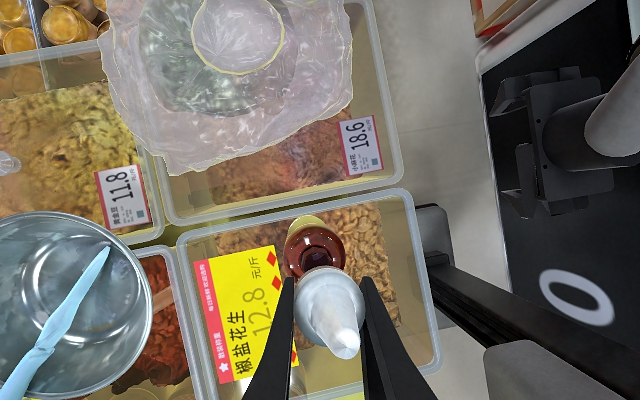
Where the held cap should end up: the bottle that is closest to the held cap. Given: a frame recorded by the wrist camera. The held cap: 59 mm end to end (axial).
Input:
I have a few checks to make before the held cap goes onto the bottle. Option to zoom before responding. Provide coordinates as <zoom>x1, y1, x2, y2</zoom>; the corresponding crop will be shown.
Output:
<zoom>130, 100, 430, 400</zoom>
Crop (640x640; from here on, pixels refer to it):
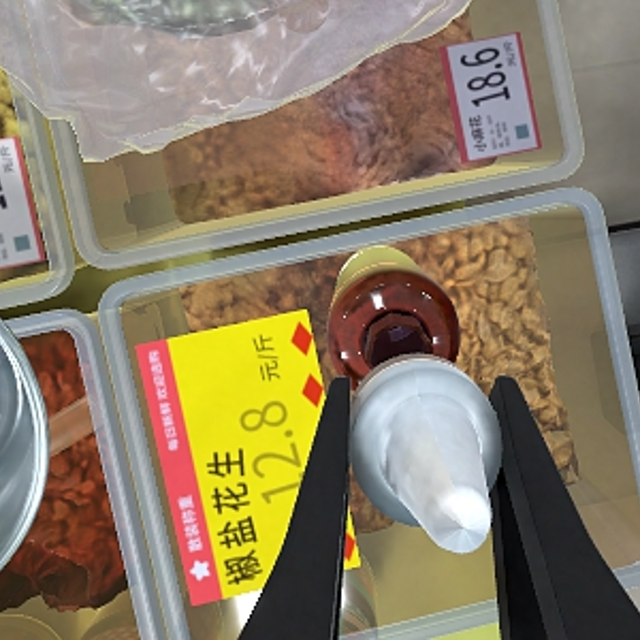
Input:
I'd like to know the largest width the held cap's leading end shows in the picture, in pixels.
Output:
143 px
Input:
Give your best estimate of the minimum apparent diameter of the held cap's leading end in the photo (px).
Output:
137 px
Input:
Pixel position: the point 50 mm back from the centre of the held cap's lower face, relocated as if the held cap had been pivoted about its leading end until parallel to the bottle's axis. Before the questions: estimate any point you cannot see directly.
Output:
x=449, y=549
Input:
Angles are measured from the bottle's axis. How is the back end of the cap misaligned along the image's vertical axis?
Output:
Tilted up
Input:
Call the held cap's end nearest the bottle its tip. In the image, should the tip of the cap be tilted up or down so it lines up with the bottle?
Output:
up
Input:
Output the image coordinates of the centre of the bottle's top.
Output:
x=399, y=356
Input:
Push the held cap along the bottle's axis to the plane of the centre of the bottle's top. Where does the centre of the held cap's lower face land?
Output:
x=393, y=338
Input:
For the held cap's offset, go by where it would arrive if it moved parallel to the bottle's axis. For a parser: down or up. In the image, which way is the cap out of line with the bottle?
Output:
up
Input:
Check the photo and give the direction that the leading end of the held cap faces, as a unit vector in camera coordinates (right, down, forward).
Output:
[-0.08, 0.10, 0.99]
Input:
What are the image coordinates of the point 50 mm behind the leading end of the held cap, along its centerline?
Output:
x=454, y=504
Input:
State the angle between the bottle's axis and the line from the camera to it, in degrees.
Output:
13.3°
